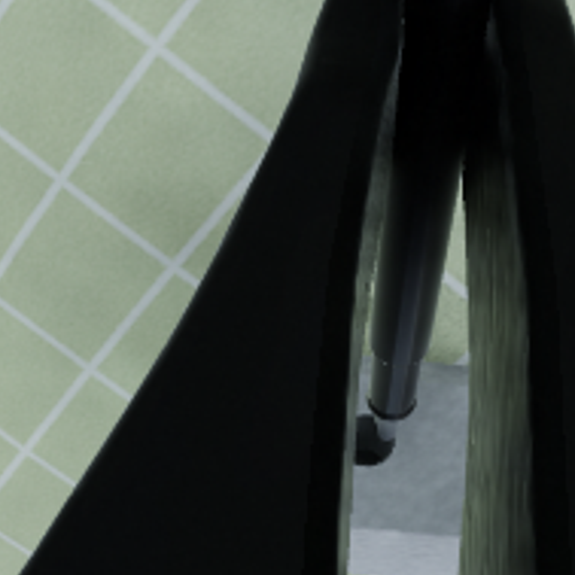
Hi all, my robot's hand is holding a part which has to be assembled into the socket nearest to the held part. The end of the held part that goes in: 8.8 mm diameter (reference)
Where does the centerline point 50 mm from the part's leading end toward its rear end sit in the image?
[406, 292]
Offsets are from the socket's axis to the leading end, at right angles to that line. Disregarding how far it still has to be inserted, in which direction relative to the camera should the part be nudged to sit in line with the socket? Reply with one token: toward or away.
away
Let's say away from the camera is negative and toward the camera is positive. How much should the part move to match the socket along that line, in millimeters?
-3 mm
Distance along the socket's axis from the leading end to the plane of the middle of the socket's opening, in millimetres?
12 mm
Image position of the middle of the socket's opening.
[366, 440]
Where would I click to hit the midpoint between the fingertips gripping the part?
[440, 22]
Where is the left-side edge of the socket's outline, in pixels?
[341, 436]
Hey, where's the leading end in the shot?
[386, 433]
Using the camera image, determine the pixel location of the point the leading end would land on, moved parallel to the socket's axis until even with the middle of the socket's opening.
[383, 455]
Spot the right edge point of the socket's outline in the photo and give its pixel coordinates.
[392, 443]
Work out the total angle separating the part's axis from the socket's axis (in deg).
1 deg
